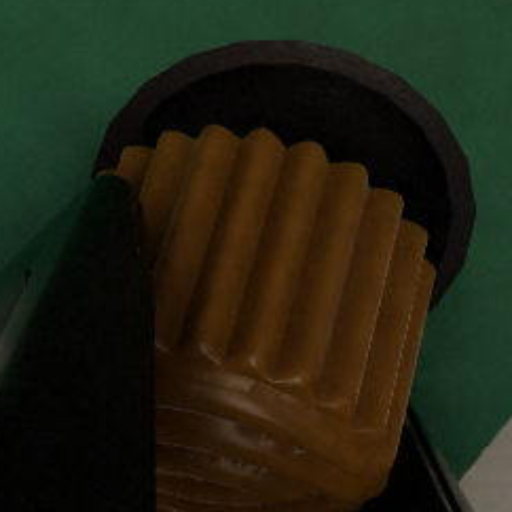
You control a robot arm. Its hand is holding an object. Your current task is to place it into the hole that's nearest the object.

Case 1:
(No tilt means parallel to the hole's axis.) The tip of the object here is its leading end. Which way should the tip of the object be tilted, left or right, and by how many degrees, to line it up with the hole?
Left, 6 degrees

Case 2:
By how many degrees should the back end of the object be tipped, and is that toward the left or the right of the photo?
6°, toward the right.

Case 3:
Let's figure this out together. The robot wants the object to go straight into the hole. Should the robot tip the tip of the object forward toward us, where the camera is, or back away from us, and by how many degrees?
Back away from us, 18 degrees.

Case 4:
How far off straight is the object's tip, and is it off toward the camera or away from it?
18°, toward the camera

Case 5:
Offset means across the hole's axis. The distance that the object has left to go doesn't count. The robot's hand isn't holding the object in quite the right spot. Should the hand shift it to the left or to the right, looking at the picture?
It should shift it to the right.

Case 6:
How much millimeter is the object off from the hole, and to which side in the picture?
1.5 mm to the left

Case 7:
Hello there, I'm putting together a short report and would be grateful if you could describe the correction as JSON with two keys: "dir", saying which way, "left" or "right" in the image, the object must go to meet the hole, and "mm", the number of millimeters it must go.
{"dir": "right", "mm": 1.5}
